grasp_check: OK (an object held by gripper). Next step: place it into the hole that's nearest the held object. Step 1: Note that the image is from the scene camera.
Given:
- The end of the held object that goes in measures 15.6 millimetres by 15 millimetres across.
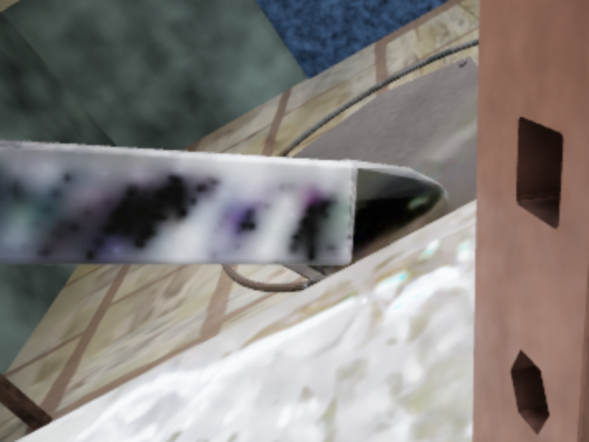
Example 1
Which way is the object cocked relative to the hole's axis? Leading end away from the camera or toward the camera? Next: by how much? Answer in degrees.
away, 3 degrees
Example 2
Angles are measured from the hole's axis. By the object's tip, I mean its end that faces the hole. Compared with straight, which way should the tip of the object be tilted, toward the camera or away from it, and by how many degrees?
Toward the camera, 3°
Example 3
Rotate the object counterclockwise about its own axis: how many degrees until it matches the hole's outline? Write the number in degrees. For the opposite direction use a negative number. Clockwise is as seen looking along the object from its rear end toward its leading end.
-13
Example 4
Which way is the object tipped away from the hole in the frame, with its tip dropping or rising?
dropping
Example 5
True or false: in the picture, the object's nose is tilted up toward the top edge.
False
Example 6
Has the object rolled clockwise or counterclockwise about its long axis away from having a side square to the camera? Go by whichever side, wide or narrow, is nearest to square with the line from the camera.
clockwise
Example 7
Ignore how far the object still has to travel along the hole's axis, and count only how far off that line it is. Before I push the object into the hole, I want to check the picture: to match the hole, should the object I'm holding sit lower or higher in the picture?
higher
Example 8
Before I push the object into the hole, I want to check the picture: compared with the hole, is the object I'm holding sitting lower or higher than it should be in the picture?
lower
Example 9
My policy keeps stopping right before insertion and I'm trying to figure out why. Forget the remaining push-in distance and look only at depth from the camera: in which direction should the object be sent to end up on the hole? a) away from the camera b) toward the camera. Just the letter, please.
b
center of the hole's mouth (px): [538, 171]
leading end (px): [343, 210]
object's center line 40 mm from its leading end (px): [49, 202]
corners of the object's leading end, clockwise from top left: [334, 161], [359, 162], [353, 266], [329, 253]
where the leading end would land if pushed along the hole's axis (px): [537, 188]
